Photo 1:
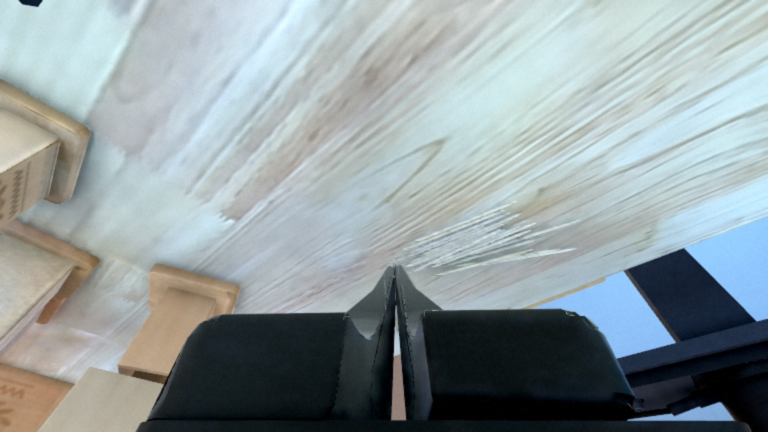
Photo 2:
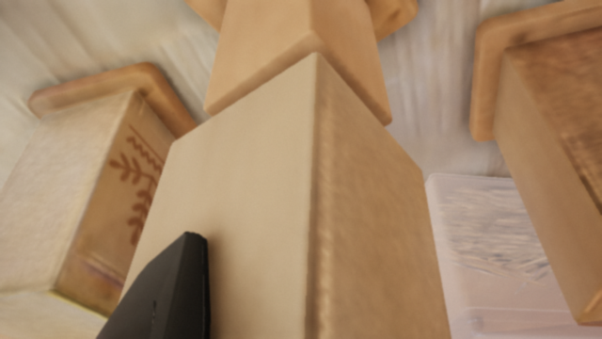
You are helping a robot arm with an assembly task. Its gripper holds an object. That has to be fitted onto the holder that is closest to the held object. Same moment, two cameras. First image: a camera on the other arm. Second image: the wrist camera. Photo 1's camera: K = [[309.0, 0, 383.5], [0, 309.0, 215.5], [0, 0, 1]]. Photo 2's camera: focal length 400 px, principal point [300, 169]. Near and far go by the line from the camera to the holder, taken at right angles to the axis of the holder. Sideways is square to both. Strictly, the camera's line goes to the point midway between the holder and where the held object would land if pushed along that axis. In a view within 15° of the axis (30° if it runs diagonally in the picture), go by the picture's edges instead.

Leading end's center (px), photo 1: [133, 390]
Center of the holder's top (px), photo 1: [148, 379]
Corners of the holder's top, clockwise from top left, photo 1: [116, 363], [179, 375], [176, 393], [119, 384]
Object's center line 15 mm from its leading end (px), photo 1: [114, 419]
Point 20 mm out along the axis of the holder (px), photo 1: [126, 419]
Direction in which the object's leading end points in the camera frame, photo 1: [0.06, -0.62, 0.78]
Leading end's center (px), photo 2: [299, 157]
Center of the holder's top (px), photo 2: [299, 116]
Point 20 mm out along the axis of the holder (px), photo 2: [299, 187]
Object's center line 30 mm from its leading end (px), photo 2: [291, 279]
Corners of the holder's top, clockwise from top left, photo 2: [199, 110], [312, 27], [396, 123], [290, 178]
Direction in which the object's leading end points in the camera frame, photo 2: [0.05, -0.78, 0.62]
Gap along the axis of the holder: 4 mm
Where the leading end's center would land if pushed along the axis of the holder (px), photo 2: [299, 143]
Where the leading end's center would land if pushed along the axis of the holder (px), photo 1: [138, 382]

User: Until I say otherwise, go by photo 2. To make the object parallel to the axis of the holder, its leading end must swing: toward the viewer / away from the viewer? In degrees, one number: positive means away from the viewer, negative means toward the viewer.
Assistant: 2

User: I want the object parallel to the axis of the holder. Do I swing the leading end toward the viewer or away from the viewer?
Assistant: Away

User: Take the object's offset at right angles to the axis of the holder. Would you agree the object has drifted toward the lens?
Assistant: No

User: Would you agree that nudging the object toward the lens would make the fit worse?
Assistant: No
